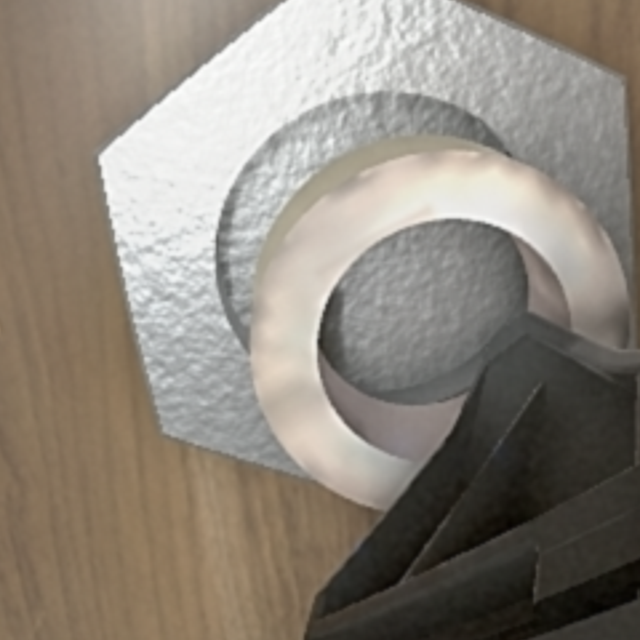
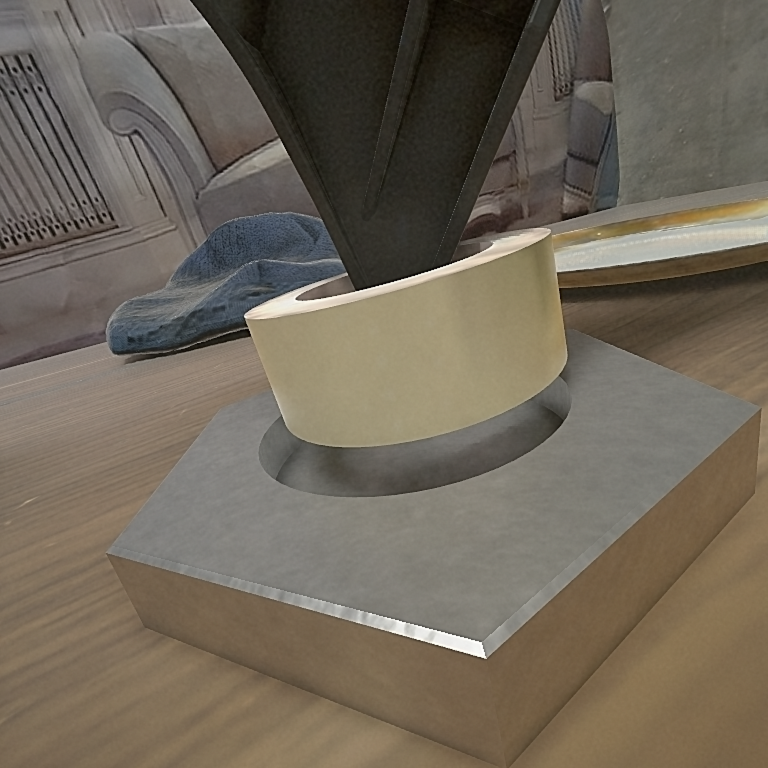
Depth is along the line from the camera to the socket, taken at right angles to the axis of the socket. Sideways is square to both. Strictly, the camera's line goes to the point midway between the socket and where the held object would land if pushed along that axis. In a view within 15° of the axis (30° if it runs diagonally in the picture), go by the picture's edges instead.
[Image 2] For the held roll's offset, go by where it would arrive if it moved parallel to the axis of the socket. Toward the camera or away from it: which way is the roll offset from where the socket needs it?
Away
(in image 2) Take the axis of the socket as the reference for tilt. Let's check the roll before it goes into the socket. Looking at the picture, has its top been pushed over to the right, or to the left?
Left
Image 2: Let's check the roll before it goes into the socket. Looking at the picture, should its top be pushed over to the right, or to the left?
Right
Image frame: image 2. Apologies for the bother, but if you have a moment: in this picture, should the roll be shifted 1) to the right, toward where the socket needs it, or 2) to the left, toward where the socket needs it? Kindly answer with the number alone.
2
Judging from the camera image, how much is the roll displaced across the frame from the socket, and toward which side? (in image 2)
4.0 mm toward the right
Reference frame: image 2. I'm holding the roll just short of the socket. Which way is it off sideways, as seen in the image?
Right.
